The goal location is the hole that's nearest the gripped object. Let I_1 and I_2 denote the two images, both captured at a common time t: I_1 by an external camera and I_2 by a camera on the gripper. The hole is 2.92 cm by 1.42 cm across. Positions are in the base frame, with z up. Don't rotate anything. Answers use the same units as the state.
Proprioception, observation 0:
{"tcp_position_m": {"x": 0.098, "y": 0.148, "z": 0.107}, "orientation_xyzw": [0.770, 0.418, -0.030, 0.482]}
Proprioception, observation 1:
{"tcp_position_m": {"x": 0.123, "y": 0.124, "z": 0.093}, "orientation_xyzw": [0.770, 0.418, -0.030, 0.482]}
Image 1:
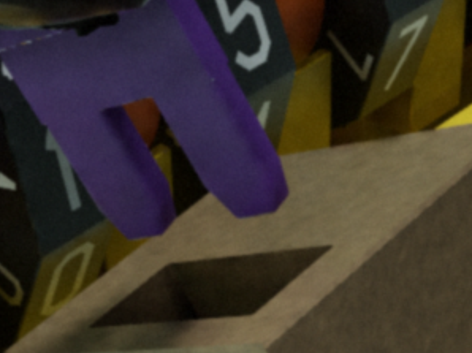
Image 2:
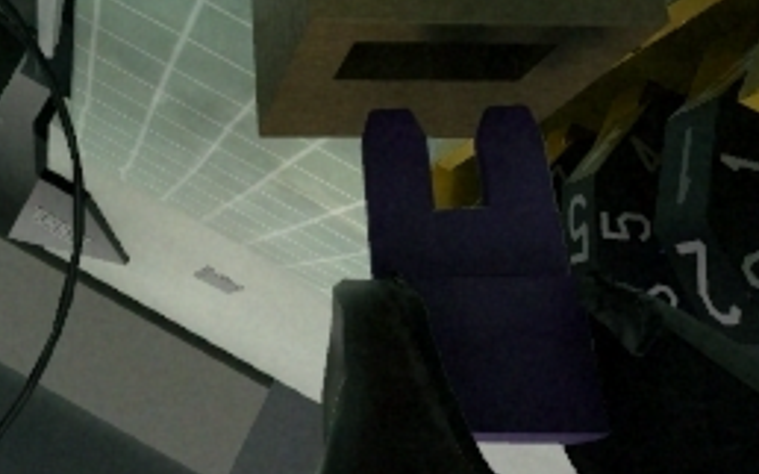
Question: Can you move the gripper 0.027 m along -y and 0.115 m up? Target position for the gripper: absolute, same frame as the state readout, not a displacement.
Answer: {"x": 0.123, "y": 0.097, "z": 0.208}

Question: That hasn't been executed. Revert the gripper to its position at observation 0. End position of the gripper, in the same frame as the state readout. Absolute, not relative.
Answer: {"x": 0.098, "y": 0.148, "z": 0.107}
